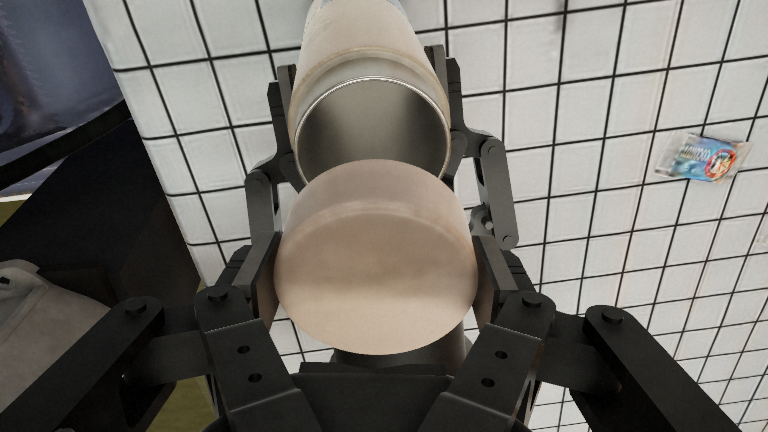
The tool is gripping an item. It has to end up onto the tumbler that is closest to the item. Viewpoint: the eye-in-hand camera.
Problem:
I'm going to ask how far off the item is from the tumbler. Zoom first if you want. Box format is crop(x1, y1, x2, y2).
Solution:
crop(210, 30, 570, 390)
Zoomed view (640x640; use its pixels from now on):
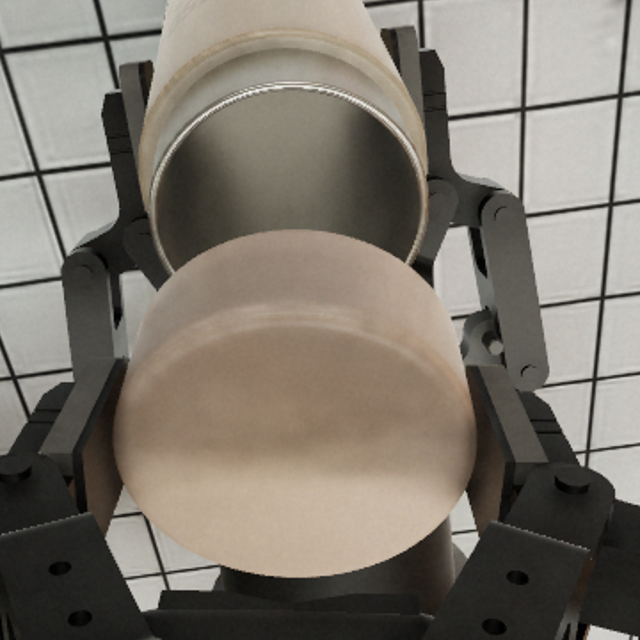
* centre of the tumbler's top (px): (290, 219)
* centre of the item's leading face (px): (297, 370)
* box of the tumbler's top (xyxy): [148, 80, 431, 335]
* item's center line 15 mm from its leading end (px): (295, 420)
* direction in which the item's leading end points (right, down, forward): [0.01, -0.57, 0.82]
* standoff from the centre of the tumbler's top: 18.9 mm
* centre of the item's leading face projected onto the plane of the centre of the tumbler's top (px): (291, 318)
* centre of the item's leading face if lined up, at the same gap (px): (296, 267)
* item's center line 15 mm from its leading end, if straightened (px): (303, 419)
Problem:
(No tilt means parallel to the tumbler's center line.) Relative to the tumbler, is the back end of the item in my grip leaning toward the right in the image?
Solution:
No
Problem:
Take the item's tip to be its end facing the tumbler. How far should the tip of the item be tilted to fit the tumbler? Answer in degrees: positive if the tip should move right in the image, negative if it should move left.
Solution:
-5°
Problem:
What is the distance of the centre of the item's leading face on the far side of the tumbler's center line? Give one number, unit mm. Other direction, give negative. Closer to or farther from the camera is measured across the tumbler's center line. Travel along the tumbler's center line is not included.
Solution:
23.6
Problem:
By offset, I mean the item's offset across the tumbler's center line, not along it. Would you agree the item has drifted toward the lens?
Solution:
No
